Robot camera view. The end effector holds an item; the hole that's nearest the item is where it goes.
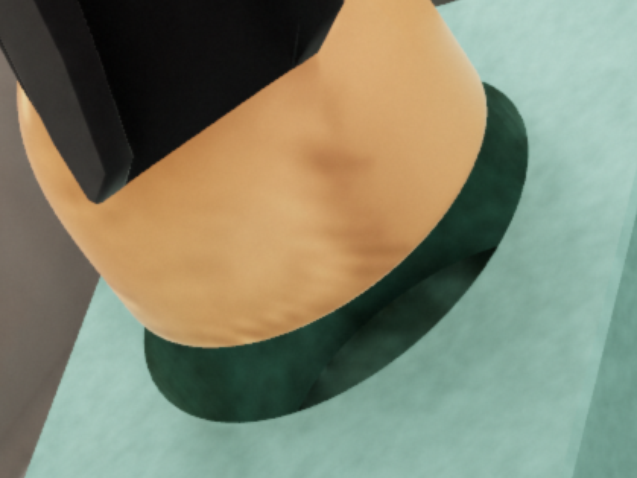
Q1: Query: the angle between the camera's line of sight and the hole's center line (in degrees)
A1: 58 degrees
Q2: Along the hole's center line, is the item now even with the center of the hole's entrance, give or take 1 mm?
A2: No
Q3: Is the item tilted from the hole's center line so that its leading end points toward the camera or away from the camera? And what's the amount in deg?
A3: Away, 1 degree
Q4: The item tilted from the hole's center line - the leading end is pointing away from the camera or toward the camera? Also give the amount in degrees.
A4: Away, 1 degree
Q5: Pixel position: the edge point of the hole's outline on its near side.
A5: (413, 346)
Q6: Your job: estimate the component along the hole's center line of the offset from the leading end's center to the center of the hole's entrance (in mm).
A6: 4.8 mm
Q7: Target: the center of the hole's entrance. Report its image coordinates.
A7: (331, 244)
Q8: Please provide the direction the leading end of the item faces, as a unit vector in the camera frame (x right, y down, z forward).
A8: [0.51, 0.71, 0.48]
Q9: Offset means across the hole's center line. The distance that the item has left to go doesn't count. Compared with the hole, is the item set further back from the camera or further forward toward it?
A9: Further back
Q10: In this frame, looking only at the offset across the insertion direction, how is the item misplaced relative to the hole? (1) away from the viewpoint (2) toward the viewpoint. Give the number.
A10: 1
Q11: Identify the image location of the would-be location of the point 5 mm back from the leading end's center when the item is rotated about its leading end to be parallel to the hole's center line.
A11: (269, 155)
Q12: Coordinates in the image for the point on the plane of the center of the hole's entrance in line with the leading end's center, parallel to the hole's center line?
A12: (330, 229)
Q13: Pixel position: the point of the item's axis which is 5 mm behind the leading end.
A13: (273, 154)
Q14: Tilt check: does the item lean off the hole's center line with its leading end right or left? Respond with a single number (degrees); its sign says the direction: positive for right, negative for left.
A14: -4
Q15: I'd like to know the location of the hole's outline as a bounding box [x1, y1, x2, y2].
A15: [143, 75, 527, 423]
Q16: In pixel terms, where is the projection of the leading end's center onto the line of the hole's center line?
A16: (301, 208)
